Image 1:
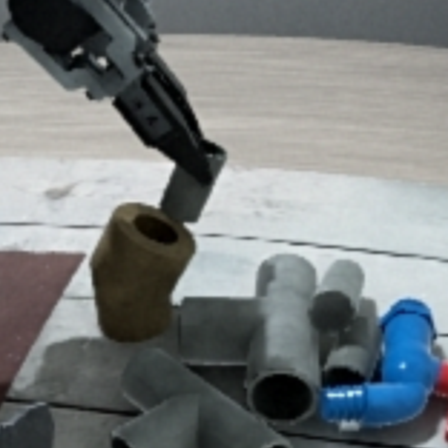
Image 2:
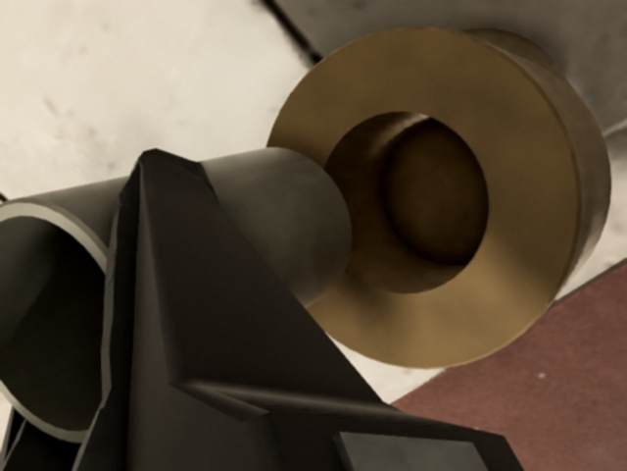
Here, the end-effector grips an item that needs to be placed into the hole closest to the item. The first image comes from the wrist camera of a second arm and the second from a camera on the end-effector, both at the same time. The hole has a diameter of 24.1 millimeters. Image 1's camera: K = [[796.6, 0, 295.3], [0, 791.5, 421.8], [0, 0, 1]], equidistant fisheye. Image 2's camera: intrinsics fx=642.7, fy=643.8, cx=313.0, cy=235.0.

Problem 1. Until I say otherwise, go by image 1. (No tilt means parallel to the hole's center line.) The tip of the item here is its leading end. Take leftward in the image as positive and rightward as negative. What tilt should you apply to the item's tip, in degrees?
5.4°

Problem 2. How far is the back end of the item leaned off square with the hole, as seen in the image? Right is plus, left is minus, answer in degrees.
-5.4°

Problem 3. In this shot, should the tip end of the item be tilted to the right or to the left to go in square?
It should be tilted to the left.

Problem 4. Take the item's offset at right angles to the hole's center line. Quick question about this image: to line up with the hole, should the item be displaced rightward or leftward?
It should be displaced leftward.

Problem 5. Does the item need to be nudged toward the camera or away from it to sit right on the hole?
Toward it

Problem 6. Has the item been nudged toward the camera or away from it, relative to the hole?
Away from it
